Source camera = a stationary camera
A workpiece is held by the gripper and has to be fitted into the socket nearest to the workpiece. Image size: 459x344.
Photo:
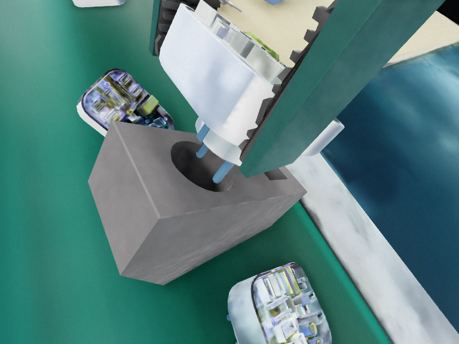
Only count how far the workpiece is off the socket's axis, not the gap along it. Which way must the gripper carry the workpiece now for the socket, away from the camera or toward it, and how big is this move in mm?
Away from the camera, 3.6 mm.
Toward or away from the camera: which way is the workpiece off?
Toward the camera
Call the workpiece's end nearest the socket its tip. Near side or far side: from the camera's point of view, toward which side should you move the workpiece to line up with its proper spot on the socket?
Far side
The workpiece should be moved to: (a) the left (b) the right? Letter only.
a
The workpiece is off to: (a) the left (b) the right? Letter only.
b
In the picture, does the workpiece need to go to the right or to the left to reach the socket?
It needs to go to the left.
